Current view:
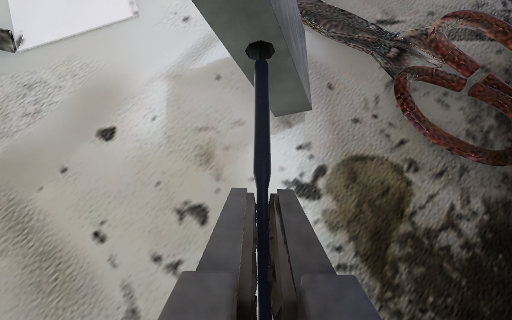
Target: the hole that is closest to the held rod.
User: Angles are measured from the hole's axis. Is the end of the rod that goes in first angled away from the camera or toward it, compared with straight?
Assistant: away
